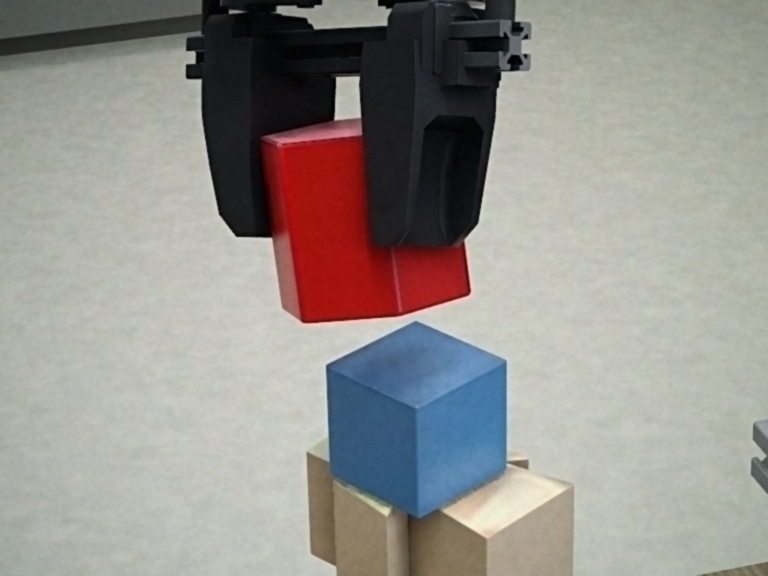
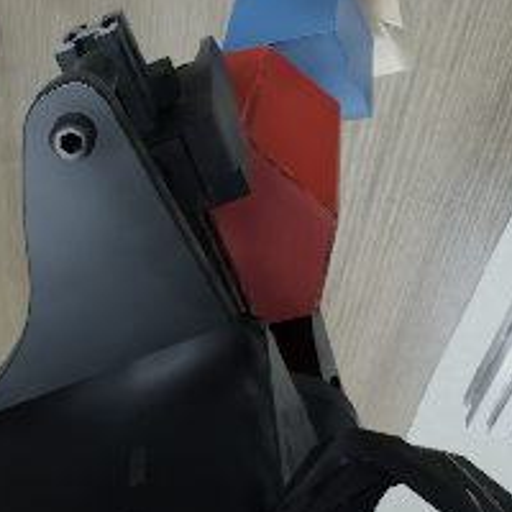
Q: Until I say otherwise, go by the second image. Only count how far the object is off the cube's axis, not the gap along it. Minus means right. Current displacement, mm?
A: 9.2 mm
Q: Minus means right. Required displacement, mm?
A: -9.2 mm
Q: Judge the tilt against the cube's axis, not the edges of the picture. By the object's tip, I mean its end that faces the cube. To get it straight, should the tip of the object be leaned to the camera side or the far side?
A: Lean it 18° to the camera side.
